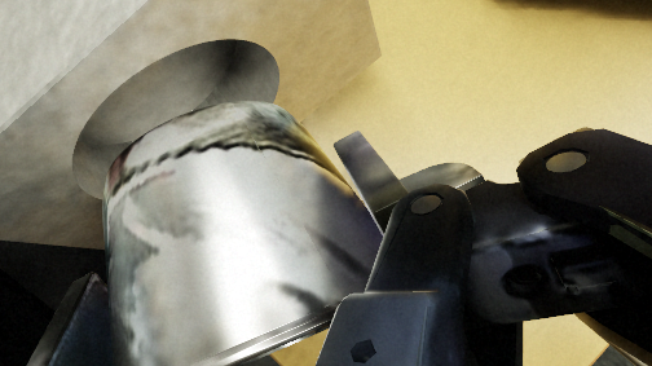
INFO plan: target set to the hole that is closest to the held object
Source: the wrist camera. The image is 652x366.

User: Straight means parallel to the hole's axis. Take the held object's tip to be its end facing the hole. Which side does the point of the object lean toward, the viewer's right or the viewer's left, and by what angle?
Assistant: The viewer's right, 11.3°
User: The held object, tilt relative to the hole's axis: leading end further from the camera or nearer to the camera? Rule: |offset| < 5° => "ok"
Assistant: ok
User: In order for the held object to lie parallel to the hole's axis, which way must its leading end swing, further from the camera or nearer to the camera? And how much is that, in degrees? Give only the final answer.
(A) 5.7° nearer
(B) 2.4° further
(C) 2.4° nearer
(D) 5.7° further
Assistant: B
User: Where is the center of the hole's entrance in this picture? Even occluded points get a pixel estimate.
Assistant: (185,130)
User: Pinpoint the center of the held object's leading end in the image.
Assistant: (201,155)
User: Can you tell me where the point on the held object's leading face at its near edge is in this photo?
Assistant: (173,114)
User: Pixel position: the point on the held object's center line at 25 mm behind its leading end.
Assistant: (231,233)
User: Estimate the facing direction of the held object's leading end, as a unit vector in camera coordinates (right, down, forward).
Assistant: [-0.36, -0.83, 0.42]
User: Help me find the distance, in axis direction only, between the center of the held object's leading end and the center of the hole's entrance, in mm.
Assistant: 10.4
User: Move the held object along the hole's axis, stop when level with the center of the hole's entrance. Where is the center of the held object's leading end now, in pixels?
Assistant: (185,129)
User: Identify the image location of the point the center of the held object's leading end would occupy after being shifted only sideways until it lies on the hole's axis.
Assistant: (202,155)
